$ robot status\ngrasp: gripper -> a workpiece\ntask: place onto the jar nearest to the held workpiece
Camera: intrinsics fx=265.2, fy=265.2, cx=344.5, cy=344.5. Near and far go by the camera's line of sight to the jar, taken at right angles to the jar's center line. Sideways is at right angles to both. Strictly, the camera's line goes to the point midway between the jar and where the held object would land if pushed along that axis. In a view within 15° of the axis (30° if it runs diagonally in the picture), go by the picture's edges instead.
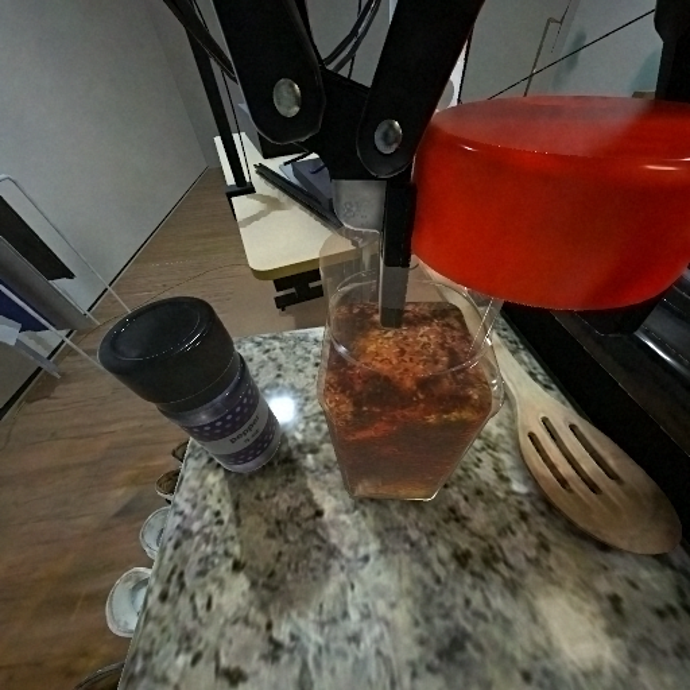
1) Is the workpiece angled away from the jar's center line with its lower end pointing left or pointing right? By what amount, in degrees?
1 degree left

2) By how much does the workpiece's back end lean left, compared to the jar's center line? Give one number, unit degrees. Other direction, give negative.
-1

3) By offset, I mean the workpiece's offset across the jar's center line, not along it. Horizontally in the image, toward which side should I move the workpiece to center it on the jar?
The left.

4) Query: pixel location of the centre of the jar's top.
(412, 247)

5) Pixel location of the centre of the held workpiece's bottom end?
(521, 234)

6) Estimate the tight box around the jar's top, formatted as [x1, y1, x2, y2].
[318, 209, 519, 310]

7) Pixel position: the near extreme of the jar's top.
(382, 306)

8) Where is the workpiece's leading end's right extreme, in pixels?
(669, 254)

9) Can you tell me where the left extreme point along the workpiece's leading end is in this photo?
(406, 218)

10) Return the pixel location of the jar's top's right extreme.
(520, 263)

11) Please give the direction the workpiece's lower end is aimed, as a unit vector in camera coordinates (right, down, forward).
[0.05, 0.66, 0.75]

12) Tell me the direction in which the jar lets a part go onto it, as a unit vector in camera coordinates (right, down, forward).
[0.07, 0.67, 0.74]

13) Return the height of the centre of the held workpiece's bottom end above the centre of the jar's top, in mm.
3.3

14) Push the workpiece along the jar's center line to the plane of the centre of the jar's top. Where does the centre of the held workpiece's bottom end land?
(515, 246)

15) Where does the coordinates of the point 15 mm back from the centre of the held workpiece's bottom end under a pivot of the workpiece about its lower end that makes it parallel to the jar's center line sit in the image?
(552, 162)
